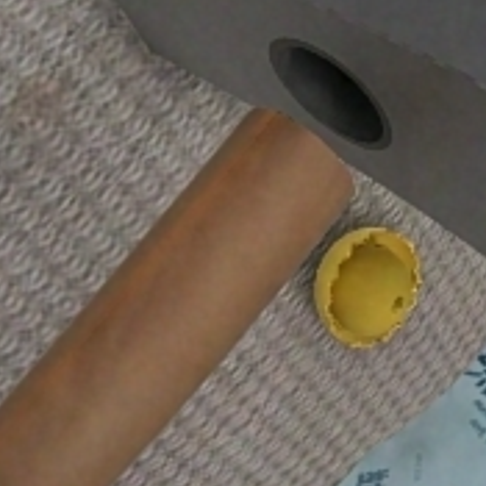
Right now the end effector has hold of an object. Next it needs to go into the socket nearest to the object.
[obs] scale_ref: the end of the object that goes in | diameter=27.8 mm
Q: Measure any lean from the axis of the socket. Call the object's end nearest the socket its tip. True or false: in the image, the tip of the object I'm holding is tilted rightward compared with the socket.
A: False
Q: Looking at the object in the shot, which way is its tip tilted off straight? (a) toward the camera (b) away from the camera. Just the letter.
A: b
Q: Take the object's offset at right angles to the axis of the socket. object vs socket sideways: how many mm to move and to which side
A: 3 mm, left
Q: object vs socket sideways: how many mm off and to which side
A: 3 mm, right
